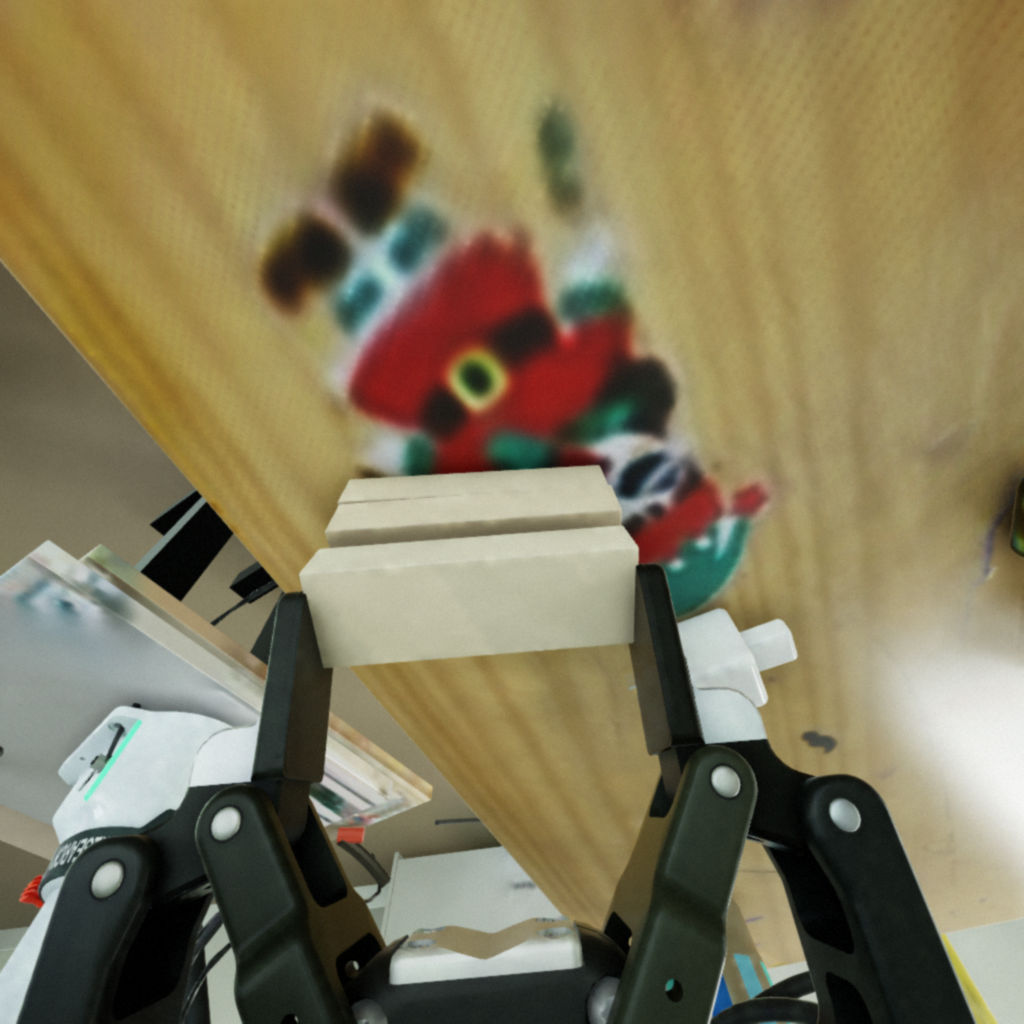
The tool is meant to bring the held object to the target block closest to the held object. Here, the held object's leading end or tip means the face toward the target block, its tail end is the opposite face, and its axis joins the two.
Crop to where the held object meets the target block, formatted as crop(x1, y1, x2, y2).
crop(240, 280, 790, 830)
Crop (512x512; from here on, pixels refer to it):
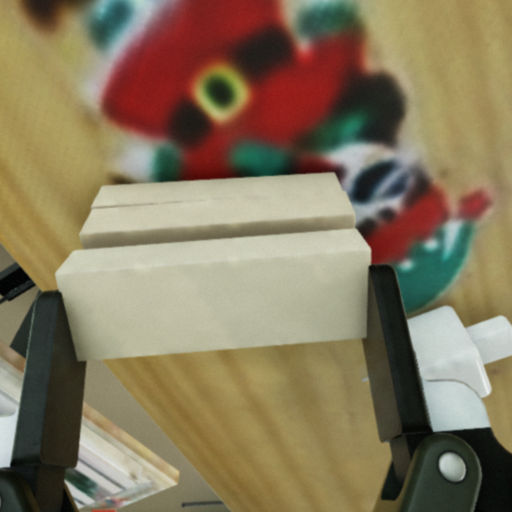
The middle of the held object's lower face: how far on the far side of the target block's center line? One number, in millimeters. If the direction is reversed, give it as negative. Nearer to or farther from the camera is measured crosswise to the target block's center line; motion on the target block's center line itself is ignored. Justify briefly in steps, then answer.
Leading end at x=219, y=281, target block at x=221, y=259
Gap along the axis ≈ 6.5 mm
Pushed straight on, it lands at x=220, y=266
Its miss has a component of 6.9 px farther from the camera
Scale that way ≈ 2.86 px/mm
Offset = 6.9 / 2.86 = 2.4 mm
Answer: 2.4
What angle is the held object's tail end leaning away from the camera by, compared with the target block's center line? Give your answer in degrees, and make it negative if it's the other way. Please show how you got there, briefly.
If it were straight, the held object would be seen about 38° from end-on
It's seen about 27° from end-on
Its tail end leans 38 - 27 = 11° closer to the camera, so its leading end points farther from the camera
Answer: -11
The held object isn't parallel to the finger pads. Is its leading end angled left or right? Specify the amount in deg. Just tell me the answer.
0°
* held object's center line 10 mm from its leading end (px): x=218, y=299
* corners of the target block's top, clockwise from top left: x=76, y=232, x=357, y=212, x=353, y=284, x=97, y=303
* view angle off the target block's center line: 36°
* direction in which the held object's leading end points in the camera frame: [-0.04, -0.32, 0.95]
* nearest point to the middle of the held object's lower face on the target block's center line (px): x=220, y=274
